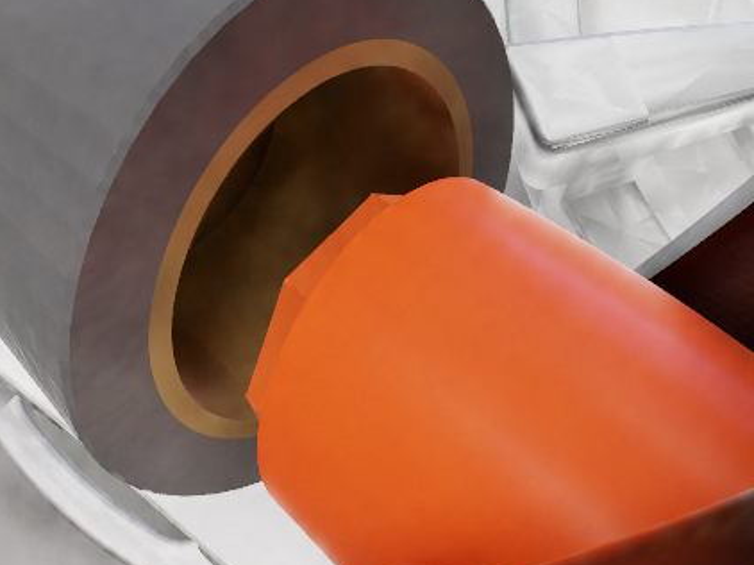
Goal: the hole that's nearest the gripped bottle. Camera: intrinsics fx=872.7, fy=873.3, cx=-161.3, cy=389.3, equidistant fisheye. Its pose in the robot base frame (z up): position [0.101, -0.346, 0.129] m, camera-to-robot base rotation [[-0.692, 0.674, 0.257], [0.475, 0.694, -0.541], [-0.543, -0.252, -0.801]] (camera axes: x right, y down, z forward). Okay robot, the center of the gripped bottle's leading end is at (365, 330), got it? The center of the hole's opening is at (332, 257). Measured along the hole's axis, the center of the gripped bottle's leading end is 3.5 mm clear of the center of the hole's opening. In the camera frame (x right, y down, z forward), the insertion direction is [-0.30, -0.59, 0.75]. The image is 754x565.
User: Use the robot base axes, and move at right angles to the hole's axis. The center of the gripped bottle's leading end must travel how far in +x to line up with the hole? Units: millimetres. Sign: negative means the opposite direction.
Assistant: -1.4
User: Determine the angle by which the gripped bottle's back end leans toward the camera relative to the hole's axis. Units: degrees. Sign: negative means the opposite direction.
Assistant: +3
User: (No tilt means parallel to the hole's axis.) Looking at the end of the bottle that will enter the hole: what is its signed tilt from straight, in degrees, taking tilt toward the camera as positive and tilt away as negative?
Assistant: -3°
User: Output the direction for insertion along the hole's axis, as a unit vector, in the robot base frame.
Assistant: [0.00, -0.96, -0.29]
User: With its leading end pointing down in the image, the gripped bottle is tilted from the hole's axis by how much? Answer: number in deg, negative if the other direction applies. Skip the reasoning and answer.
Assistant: +3
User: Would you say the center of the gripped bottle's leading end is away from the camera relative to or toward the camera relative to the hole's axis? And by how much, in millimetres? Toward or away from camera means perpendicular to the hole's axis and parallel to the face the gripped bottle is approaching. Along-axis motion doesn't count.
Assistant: 6.9 mm away
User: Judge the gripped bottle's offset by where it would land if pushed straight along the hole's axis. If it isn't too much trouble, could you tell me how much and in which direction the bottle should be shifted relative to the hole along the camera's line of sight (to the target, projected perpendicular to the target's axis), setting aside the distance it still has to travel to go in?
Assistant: 6.9 mm toward the camera
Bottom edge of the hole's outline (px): (215, 415)
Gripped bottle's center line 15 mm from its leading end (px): (475, 420)
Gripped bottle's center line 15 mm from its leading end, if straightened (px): (473, 428)
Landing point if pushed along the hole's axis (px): (341, 310)
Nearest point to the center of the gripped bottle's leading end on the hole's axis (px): (358, 277)
